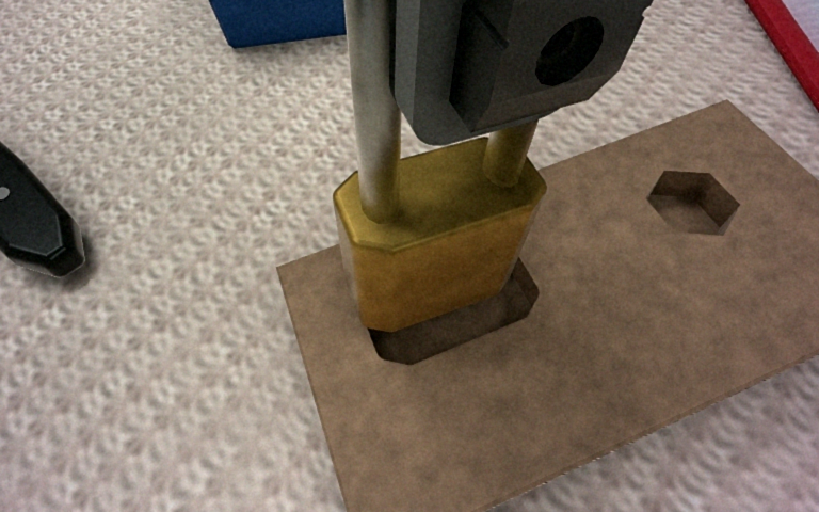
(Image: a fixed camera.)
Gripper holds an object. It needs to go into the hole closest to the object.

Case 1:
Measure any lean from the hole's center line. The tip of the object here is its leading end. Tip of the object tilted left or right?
Left
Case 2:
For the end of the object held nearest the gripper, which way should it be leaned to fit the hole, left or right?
left
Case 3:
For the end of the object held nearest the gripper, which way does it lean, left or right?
right
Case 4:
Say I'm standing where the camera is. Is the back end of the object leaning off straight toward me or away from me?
Away
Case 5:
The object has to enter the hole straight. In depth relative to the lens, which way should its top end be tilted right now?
Toward the lens
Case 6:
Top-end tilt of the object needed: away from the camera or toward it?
The top end needs tilting 2° toward the camera.
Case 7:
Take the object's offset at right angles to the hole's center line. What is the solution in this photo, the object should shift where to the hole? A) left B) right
B
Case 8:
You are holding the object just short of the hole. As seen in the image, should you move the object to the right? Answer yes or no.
Yes
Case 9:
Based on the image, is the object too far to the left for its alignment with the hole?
Yes
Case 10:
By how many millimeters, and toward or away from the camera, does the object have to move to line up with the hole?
3.7 mm toward the camera.
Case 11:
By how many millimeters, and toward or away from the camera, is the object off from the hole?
3.7 mm away from the camera.
